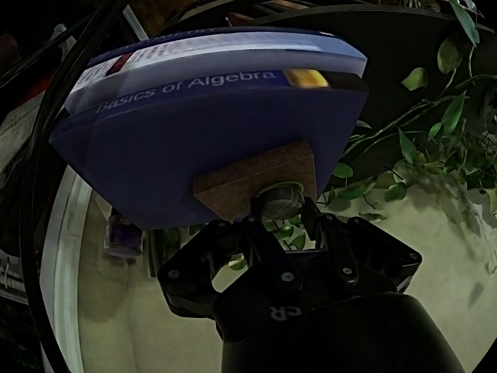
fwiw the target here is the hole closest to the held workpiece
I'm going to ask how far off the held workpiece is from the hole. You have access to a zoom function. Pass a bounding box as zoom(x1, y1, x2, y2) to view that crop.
zoom(220, 130, 320, 230)
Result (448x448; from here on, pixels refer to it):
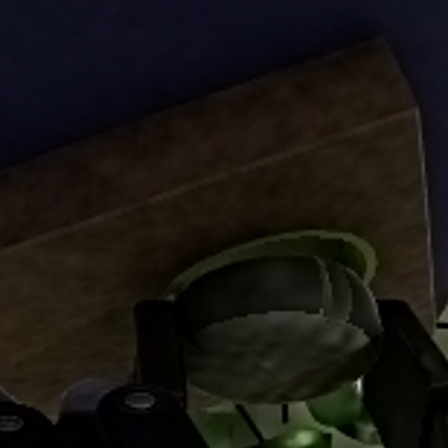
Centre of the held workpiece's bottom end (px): (268, 300)
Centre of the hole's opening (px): (266, 292)
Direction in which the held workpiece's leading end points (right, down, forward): [0.00, -0.79, 0.62]
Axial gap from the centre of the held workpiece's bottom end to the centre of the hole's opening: 4.0 mm
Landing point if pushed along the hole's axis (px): (263, 282)
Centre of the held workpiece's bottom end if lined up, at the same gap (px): (271, 310)
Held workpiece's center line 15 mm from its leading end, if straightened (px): (288, 369)

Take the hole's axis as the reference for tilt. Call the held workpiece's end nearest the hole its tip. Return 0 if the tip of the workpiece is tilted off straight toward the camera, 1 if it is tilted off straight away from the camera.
1

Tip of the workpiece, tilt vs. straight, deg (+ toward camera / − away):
-7°

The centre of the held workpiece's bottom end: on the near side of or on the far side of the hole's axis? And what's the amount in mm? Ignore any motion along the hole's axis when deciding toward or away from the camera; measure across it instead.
Near side, 4.4 mm

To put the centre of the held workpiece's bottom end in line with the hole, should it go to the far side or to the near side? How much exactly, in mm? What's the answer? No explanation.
Far side, 4.4 mm

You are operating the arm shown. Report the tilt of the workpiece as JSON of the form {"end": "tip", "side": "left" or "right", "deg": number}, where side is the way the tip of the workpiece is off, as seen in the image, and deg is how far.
{"end": "tip", "side": "right", "deg": 8}
